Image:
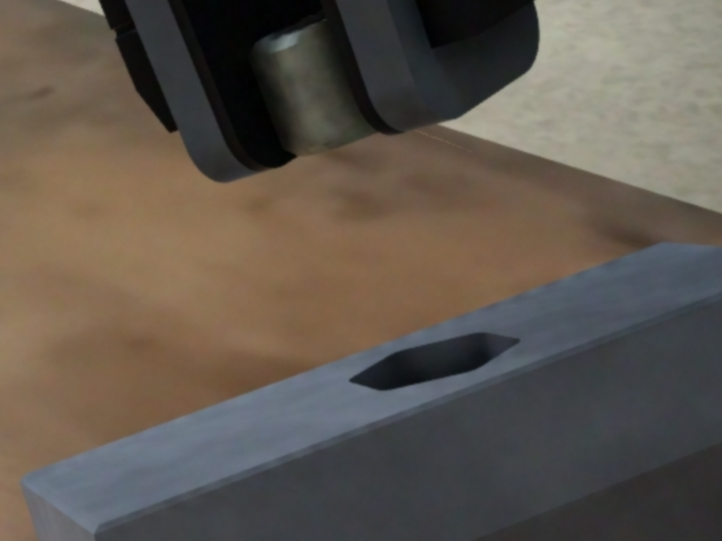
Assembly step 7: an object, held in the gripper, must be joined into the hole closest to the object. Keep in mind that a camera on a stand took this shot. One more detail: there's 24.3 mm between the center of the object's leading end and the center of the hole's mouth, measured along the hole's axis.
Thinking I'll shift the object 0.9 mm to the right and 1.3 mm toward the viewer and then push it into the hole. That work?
No. That move goes the wrong way. Tilt the object's back end 6° to the right, pivoting on its leading end. Shift the object 0.9 mm to the right and 1.3 mm away from the viewer. Then slide it straight in.
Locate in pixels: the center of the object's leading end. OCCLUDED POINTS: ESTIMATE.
(367, 125)
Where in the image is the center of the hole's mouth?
(433, 360)
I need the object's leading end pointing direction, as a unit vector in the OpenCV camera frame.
[0.38, 0.86, 0.34]
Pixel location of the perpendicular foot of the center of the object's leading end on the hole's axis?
(376, 121)
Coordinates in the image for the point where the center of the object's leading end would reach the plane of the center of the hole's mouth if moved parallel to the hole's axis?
(425, 365)
